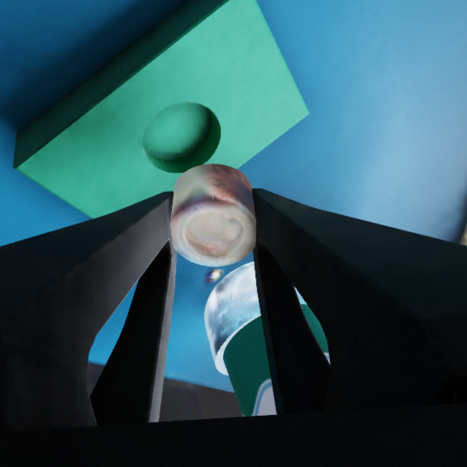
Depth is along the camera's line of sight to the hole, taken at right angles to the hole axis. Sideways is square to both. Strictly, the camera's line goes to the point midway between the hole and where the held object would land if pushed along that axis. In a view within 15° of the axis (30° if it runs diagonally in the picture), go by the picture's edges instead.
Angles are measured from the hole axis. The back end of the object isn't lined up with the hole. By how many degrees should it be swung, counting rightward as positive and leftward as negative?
+19.0°
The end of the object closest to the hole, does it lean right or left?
It leans right.
